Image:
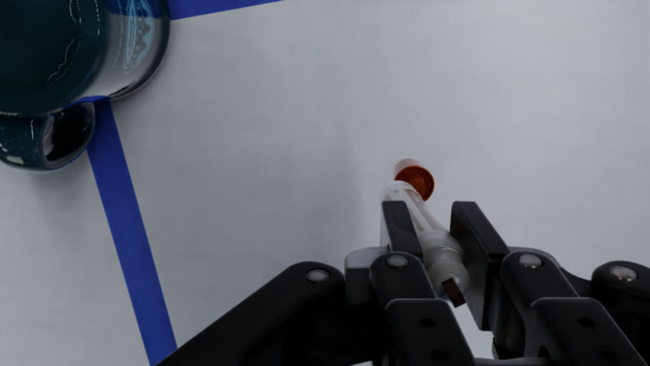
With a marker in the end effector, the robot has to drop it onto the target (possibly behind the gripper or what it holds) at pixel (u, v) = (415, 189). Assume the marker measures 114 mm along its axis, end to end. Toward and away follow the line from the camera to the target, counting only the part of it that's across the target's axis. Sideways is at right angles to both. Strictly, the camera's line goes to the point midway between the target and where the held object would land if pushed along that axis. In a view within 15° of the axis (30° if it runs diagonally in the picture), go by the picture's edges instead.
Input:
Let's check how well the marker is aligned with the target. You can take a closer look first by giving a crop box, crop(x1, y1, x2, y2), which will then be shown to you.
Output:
crop(340, 140, 450, 250)
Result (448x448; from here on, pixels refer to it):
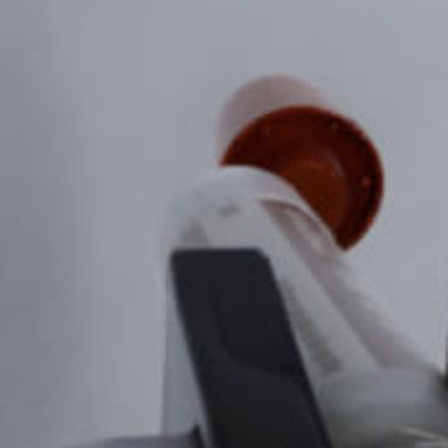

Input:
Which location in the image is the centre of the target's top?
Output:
[306, 201]

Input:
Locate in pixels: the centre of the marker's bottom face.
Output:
[233, 246]

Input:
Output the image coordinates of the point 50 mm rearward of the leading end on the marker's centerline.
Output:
[308, 370]

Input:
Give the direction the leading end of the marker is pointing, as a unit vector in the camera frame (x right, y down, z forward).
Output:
[0.00, -0.18, 0.98]

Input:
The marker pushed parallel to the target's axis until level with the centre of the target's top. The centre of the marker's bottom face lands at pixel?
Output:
[231, 240]

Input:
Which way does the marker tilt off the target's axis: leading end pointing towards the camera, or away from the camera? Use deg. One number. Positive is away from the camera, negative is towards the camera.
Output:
4

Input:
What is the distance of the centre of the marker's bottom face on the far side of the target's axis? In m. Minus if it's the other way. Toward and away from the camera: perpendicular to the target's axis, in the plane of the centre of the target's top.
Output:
0.001

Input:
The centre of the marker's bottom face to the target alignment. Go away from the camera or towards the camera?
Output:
towards

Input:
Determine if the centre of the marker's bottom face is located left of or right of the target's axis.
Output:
left

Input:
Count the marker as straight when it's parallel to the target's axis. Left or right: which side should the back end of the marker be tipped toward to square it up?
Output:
Left
